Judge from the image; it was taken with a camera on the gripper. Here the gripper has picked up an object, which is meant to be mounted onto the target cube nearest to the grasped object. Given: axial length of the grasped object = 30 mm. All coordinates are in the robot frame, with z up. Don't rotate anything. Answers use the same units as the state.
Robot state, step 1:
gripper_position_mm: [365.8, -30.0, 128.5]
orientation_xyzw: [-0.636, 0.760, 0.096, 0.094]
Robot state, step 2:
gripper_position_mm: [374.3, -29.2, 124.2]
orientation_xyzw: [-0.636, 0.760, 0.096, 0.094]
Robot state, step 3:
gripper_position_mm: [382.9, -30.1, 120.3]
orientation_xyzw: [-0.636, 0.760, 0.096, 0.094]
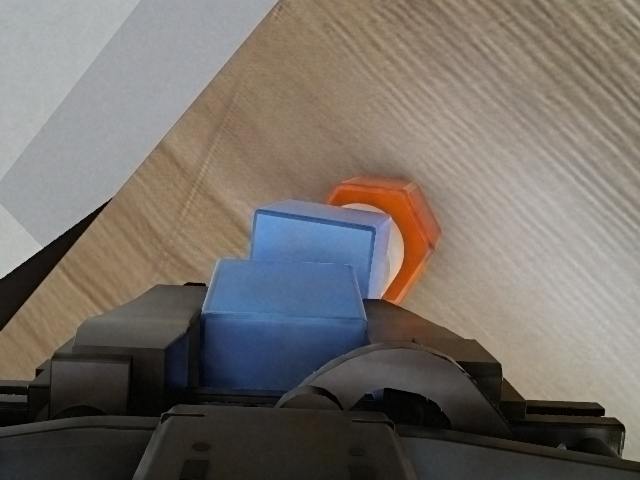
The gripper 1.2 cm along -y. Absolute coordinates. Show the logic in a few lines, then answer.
Now at [382.9, -30.1, 120.3]
Move by [0.0, -12.0, 0.0]
x: 382.9 + 0.0 = 382.9
y: -30.1 - 12.0 = -42.1
z: 120.3 + 0.0 = 120.3
Answer: [382.9, -42.1, 120.3]
